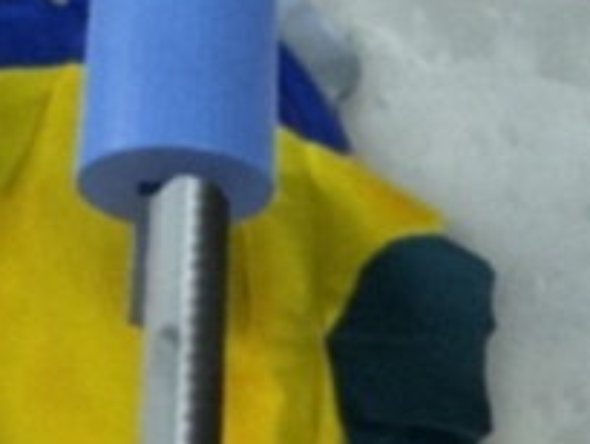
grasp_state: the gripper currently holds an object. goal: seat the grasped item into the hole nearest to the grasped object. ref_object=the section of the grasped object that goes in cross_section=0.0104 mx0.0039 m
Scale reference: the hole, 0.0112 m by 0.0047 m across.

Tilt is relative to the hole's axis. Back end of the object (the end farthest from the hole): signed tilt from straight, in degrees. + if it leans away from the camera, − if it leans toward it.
3.0°
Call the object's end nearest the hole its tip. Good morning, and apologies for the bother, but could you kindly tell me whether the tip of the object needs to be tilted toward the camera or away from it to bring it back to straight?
Away
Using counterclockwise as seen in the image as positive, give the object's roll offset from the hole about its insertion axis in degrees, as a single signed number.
-15.1
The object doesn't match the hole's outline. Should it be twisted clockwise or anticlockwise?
anticlockwise
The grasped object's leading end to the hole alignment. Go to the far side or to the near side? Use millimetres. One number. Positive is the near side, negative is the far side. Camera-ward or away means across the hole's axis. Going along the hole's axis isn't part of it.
-7.9
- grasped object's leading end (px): (191, 182)
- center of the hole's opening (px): (175, 191)
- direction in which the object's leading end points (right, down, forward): [0.04, -0.92, 0.40]
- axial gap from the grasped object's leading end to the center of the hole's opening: 2.2 mm
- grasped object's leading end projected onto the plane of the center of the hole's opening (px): (192, 168)
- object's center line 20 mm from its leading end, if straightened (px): (185, 318)
